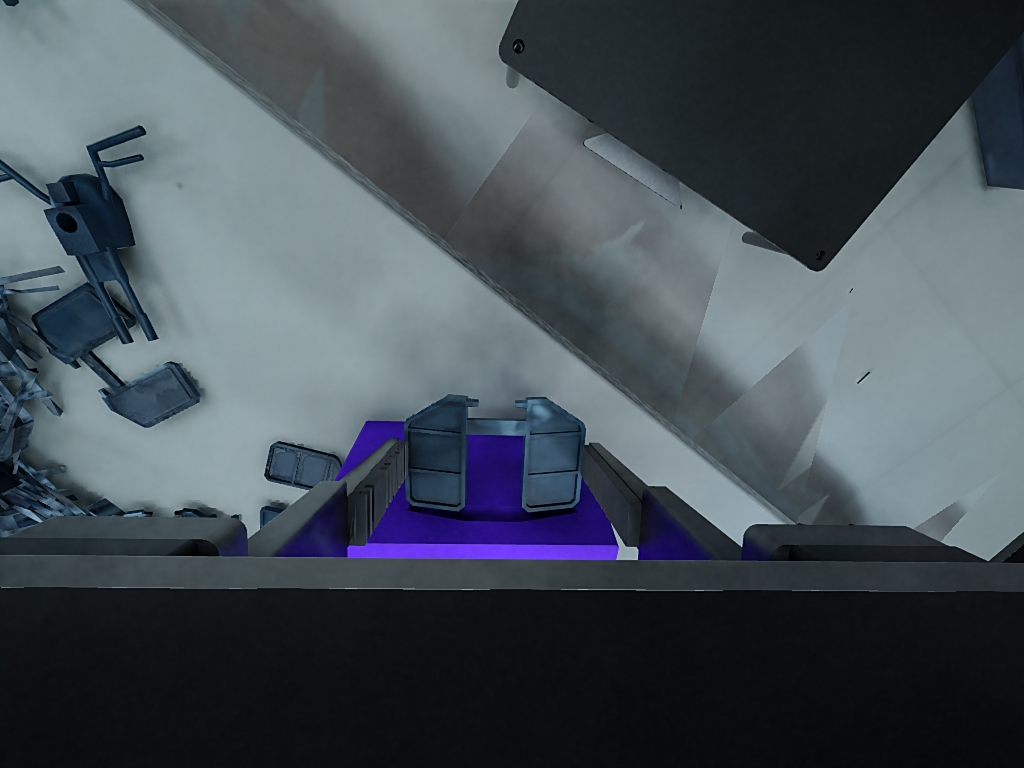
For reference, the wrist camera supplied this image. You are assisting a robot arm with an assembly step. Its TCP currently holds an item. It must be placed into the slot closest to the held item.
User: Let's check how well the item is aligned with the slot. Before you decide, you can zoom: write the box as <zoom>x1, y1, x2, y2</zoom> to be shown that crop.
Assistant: <zoom>340, 330, 630, 620</zoom>
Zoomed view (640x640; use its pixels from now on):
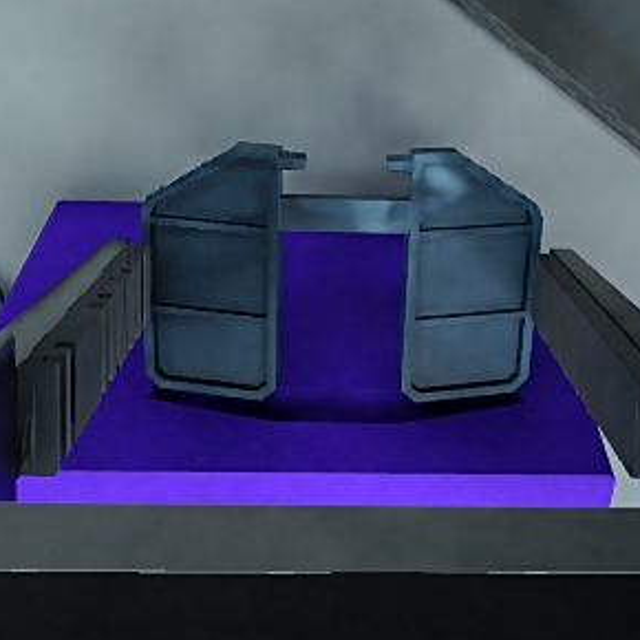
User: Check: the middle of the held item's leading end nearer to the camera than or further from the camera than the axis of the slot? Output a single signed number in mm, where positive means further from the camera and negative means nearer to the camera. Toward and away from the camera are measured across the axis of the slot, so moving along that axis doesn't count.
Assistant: -2.5
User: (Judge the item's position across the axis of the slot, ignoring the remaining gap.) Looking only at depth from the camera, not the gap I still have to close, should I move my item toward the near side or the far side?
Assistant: Toward the far side.
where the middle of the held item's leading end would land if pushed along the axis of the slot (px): [337, 415]
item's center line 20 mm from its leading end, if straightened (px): [342, 294]
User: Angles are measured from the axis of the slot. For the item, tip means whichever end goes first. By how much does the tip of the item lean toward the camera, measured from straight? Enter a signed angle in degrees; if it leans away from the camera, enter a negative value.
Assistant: 10°
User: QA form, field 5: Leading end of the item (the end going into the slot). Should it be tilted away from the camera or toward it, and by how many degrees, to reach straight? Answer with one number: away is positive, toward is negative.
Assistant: 10°
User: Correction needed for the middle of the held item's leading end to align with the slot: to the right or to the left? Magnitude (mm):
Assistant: 0.1 mm right
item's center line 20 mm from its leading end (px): [341, 282]
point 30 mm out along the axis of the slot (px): [344, 260]
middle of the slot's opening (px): [338, 404]
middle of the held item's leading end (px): [338, 391]
